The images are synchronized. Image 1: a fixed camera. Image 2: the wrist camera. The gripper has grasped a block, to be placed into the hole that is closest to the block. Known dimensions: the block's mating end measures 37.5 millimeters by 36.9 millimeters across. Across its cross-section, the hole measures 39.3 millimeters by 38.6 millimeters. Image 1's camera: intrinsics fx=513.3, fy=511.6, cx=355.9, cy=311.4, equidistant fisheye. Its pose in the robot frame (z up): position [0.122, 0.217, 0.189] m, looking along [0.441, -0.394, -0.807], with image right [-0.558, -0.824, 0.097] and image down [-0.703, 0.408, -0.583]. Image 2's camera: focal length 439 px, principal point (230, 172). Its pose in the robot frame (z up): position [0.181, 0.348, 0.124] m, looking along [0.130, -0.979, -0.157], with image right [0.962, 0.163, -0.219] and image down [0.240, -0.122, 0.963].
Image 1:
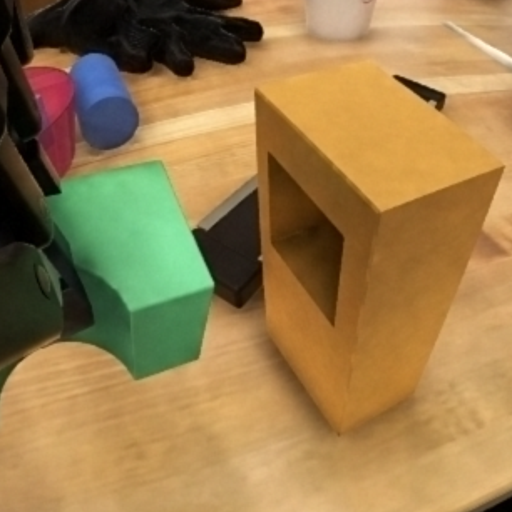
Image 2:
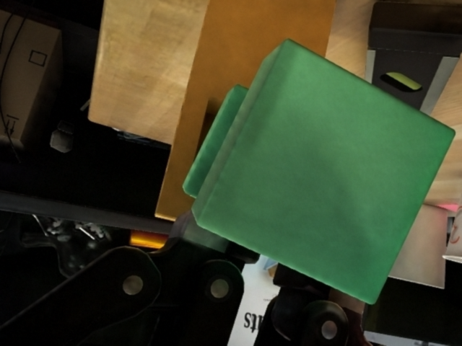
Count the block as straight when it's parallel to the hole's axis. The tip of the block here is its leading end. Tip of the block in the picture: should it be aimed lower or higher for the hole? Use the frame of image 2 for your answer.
lower
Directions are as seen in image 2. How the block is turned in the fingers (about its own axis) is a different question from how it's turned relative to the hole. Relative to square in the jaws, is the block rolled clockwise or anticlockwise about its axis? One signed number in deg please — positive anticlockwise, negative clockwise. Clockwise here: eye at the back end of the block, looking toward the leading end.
-2
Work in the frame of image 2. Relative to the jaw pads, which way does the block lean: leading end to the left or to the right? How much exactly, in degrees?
Right, 3°
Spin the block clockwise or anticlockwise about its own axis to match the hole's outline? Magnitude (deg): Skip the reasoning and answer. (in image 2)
Anticlockwise, 12°
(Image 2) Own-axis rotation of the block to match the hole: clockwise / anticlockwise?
Anticlockwise
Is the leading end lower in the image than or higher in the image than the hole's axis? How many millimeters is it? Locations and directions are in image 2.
Lower, 11.0 mm
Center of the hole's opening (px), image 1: (301, 240)
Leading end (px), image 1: (179, 263)
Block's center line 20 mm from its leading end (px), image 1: (102, 284)
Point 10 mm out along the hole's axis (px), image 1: (269, 253)
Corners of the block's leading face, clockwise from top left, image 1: (162, 157), (216, 285), (200, 359), (155, 248)
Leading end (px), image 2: (253, 162)
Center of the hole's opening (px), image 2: (243, 149)
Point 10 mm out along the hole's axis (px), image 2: (247, 145)
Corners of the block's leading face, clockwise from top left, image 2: (228, 90), (321, 139), (276, 232), (181, 187)
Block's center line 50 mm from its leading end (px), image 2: (295, 169)
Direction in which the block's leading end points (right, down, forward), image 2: [-0.15, -0.06, 0.99]
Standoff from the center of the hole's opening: 35.2 mm
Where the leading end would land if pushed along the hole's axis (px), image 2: (235, 174)
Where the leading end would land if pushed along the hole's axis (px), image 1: (303, 213)
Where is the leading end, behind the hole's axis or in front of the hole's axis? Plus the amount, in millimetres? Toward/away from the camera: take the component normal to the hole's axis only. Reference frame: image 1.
In front, 9.3 mm
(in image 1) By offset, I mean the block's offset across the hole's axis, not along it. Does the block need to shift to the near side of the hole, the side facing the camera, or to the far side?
far
